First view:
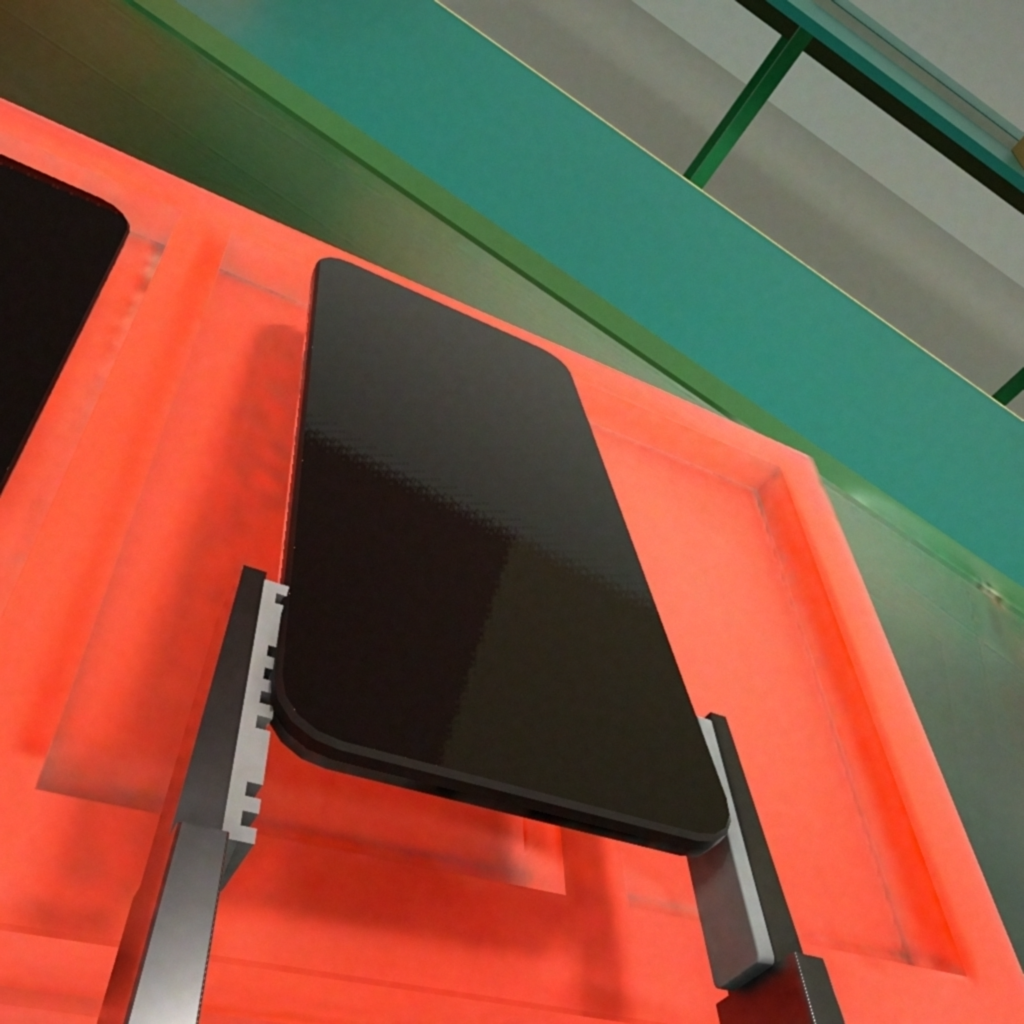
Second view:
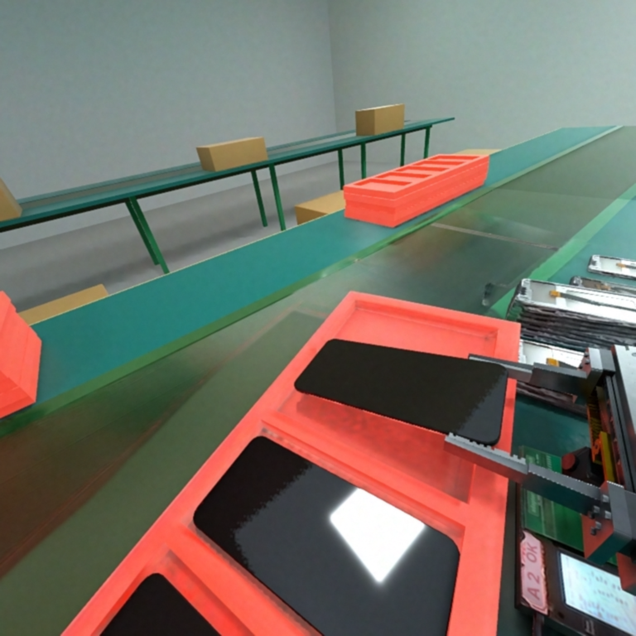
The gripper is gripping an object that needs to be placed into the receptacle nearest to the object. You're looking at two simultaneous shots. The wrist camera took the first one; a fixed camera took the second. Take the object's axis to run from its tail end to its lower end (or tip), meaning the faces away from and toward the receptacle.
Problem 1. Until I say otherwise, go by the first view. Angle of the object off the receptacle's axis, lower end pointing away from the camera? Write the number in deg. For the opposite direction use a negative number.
-8
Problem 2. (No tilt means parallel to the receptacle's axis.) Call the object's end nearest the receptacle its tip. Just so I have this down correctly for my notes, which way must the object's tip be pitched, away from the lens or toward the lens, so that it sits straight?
Away
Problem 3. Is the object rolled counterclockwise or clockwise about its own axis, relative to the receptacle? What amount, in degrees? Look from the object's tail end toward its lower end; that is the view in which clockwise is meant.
0°
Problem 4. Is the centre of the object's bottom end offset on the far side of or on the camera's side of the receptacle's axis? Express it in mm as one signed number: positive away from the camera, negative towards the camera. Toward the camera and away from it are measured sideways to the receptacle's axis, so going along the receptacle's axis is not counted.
-4.7
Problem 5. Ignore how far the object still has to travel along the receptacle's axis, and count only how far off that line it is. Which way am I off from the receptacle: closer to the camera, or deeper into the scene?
Closer to the camera.
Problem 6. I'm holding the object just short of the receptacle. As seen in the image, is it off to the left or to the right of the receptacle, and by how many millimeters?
To the right, 17.9 mm
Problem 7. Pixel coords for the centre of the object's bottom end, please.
(463, 494)
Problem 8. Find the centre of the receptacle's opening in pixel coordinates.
(362, 497)
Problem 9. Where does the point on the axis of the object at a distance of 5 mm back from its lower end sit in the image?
(474, 476)
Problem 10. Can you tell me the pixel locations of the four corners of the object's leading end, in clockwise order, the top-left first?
(310, 269), (555, 377), (722, 873), (255, 759)
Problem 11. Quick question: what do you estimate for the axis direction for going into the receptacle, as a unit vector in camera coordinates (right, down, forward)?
[-0.50, 0.64, 0.58]
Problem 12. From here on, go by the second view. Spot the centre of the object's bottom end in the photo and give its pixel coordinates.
(391, 381)
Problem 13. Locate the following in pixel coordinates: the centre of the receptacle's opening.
(372, 405)
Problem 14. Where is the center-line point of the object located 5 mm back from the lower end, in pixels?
(390, 377)
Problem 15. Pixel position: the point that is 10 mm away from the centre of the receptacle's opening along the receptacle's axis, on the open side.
(372, 397)
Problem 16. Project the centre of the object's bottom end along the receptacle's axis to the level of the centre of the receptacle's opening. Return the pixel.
(390, 396)
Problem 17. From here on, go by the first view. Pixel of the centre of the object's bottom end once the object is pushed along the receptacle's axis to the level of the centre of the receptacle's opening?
(421, 552)
